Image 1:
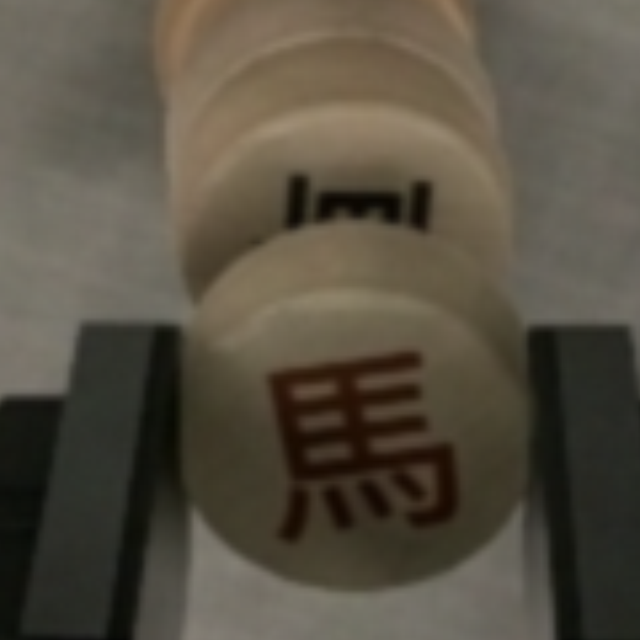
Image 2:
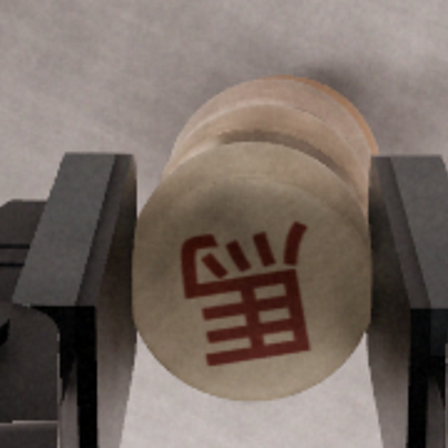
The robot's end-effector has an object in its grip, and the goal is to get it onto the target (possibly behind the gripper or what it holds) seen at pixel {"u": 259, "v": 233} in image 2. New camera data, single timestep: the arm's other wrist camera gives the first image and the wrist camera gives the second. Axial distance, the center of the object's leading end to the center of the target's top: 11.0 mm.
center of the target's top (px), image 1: [347, 250]
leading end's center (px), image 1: [357, 366]
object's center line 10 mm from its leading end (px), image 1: [355, 446]
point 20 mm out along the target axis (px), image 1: [373, 415]
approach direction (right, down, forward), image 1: [-0.08, -0.52, 0.85]
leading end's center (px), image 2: [252, 248]
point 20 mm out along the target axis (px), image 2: [239, 303]
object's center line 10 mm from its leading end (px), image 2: [251, 291]
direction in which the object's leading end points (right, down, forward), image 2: [0.00, -0.24, 0.97]
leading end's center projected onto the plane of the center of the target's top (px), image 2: [262, 213]
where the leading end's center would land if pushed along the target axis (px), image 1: [343, 277]
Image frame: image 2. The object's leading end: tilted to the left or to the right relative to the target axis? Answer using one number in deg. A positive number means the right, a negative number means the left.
-7
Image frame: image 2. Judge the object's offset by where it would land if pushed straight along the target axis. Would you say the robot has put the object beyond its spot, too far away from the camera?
No
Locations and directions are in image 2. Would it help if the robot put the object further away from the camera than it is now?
Yes
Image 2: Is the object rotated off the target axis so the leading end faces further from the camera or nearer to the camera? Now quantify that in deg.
nearer, 2 degrees
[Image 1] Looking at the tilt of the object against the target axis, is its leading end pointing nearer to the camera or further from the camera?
further
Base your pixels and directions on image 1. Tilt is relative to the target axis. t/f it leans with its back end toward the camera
true
